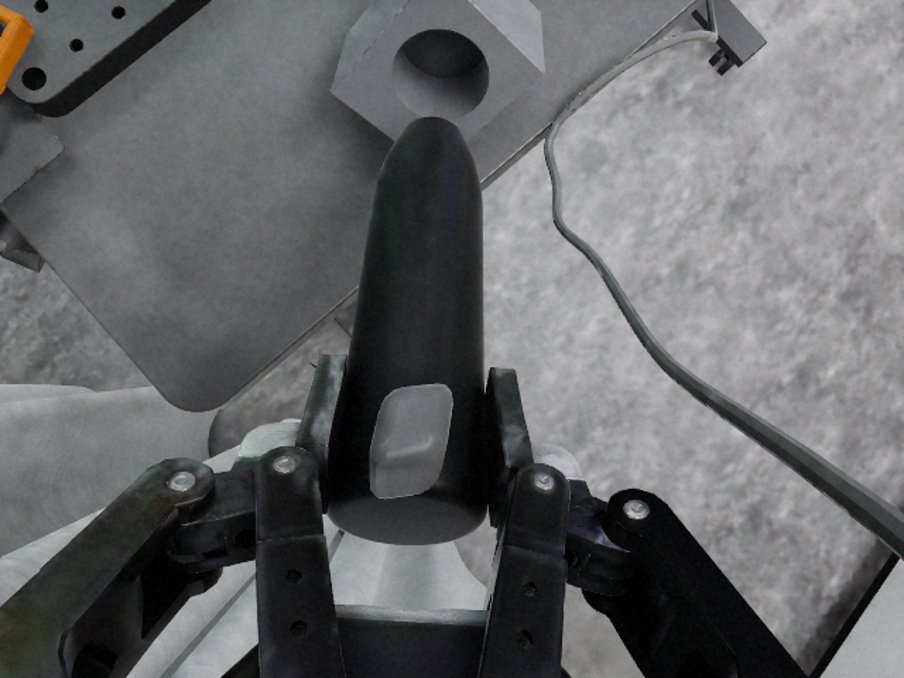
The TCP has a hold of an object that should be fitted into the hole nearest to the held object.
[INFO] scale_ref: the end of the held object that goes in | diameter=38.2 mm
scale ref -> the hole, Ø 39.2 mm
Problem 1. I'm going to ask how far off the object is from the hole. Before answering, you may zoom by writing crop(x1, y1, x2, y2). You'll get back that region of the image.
crop(220, 0, 740, 520)
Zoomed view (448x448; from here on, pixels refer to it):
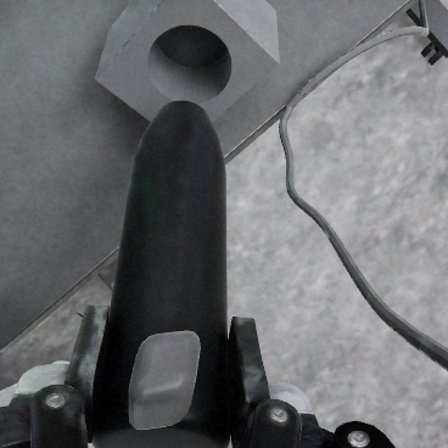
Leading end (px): (182, 123)
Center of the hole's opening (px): (189, 67)
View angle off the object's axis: 36 degrees
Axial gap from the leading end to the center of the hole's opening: 28.0 mm
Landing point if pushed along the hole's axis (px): (186, 87)
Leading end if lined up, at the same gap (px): (185, 102)
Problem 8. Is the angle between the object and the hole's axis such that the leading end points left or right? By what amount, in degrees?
Left, 1 degree
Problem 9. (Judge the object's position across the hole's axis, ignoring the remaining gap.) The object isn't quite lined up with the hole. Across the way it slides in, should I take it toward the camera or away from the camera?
toward
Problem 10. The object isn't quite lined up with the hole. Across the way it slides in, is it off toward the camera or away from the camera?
away
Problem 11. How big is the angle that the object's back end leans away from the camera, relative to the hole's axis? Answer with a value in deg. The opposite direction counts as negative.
0
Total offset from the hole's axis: 10.5 mm
